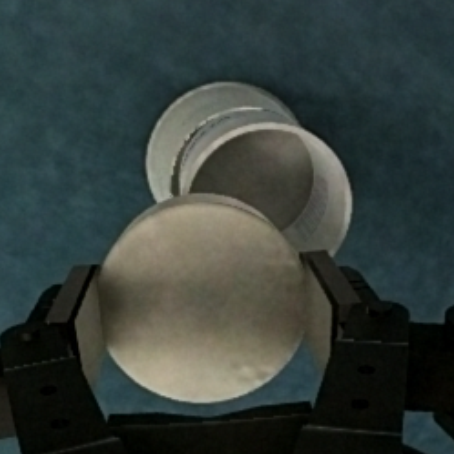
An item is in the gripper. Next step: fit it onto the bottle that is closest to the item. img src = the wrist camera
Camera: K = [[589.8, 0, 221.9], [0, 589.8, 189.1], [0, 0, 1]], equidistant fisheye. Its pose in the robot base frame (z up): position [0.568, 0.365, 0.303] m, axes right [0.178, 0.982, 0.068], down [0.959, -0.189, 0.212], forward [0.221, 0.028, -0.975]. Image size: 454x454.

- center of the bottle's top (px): [267, 209]
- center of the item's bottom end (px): [201, 286]
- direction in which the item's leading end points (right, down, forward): [-0.05, -0.15, 0.99]
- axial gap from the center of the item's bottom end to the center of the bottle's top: 3 mm
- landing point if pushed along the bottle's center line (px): [200, 282]
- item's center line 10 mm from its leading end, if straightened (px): [202, 299]
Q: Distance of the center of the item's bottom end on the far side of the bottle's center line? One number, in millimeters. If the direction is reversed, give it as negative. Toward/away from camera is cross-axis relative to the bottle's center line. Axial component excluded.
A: 15
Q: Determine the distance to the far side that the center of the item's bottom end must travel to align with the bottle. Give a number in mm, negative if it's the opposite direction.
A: -15
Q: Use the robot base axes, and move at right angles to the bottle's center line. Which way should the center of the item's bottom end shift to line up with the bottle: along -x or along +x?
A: -x
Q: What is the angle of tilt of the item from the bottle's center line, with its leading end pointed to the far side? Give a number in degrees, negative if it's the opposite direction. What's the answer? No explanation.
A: 3.6
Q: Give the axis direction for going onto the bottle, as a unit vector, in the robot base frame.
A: [0.00, 0.00, -1.00]
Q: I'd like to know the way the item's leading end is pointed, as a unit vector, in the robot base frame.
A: [0.06, 0.00, -1.00]
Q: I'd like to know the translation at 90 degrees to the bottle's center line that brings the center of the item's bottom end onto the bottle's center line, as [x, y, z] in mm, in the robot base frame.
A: [-17.4, 22.2, 0.0]
